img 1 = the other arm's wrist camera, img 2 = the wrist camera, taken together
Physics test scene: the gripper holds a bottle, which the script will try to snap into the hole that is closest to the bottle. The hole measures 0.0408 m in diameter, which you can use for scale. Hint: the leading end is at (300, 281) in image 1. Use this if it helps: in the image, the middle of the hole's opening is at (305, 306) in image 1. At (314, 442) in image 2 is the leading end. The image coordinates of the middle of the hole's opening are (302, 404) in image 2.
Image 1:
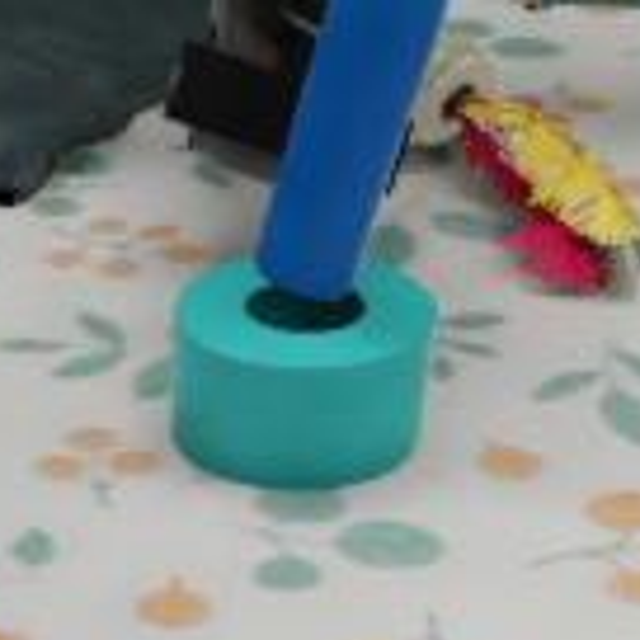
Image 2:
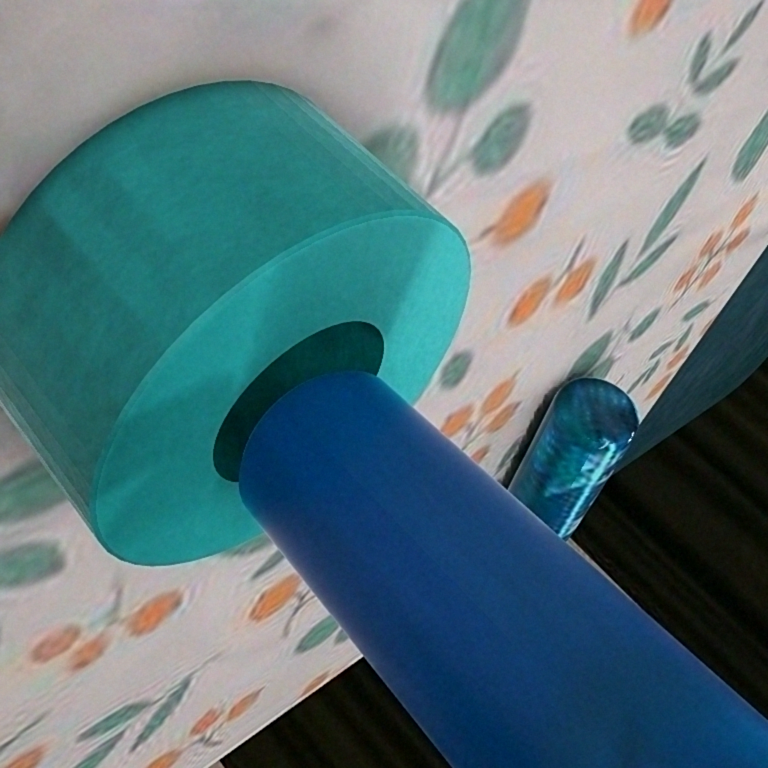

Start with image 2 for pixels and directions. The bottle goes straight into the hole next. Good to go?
Not yet. Swing the bottle's tail end 16° further from the camera, pivoting on its leading end. Move the bottle 0.3 cm to the right. Then guide it straight in.
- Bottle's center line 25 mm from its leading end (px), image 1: (326, 199)
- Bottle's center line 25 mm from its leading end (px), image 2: (391, 524)
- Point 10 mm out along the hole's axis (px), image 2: (334, 440)
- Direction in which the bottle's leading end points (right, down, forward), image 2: [-0.58, -0.52, 0.63]
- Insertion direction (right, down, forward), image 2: [-0.64, -0.65, 0.40]
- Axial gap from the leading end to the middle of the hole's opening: 0.7 cm
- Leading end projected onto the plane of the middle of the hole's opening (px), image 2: (291, 417)
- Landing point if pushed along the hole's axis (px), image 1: (298, 303)
